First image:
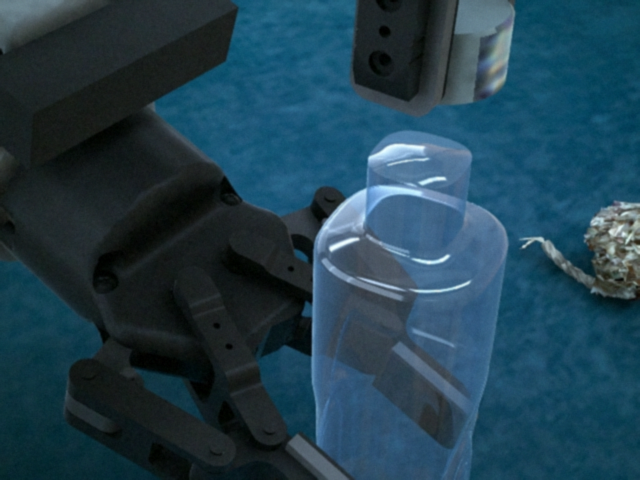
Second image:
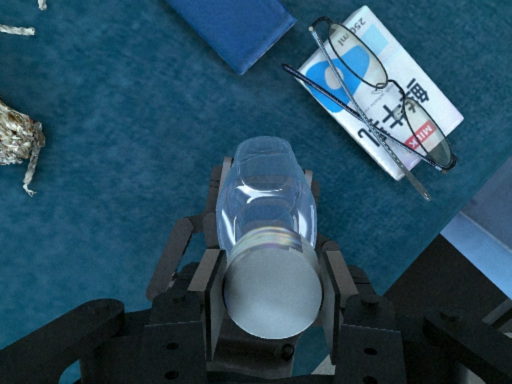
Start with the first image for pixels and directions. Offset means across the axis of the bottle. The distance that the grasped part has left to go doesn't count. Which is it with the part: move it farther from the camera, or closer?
Move it farther from the camera, 3.2 mm.

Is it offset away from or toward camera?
Toward

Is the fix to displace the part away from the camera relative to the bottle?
Yes

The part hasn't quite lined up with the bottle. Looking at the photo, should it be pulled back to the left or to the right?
It should be pulled back to the left.

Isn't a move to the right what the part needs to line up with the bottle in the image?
No

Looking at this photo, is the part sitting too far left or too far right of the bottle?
It's sitting too far right.
